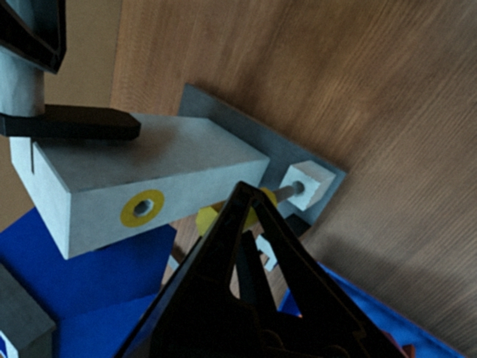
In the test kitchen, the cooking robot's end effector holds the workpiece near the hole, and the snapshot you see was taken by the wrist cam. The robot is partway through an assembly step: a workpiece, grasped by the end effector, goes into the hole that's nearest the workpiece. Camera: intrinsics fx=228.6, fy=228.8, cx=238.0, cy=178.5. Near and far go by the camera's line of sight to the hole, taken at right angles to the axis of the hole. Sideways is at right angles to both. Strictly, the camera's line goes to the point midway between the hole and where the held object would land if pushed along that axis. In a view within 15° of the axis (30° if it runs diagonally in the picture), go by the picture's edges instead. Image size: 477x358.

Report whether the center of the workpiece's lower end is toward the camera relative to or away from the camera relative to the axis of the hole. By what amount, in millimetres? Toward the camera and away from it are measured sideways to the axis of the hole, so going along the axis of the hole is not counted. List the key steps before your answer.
Leading end at (292, 189), hole at (296, 188)
Gap along the axis ≈ 11.1 mm
Pushed straight in, it lands at (298, 186)
Its miss has a component of 2.2 px toward the camera
Scale that way ≈ 1.31 px/mm
Offset = 2.2 / 1.31 = 1.7 mm
Answer: 1.7 mm toward
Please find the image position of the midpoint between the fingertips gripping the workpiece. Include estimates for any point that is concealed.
(238, 202)
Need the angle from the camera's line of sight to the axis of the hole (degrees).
26
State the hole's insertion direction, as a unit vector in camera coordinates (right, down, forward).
[0.60, -0.15, 0.78]
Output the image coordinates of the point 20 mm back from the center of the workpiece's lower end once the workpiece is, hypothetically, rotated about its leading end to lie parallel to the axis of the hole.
(278, 196)
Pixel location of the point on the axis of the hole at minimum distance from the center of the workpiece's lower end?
(290, 191)
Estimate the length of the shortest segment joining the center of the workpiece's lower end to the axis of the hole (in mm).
1.7
